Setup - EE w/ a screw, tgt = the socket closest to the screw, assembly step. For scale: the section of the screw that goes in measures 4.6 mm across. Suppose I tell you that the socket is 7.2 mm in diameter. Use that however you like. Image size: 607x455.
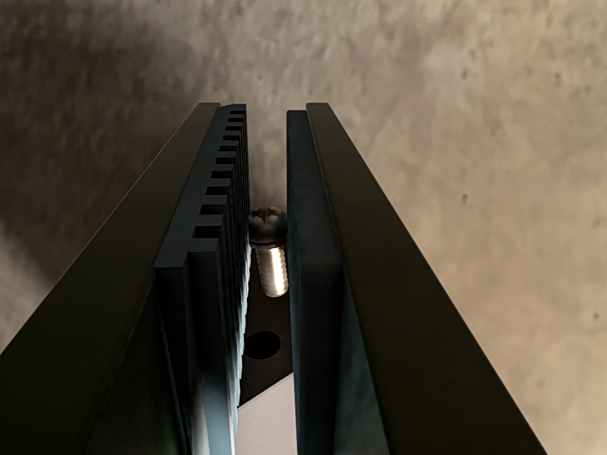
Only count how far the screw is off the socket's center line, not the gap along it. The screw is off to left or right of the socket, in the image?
Right

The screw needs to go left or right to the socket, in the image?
Left

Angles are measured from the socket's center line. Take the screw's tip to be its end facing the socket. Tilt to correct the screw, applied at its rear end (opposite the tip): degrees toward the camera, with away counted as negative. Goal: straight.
-4°

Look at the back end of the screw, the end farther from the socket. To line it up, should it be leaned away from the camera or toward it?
Away

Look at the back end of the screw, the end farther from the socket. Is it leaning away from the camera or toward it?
Toward it
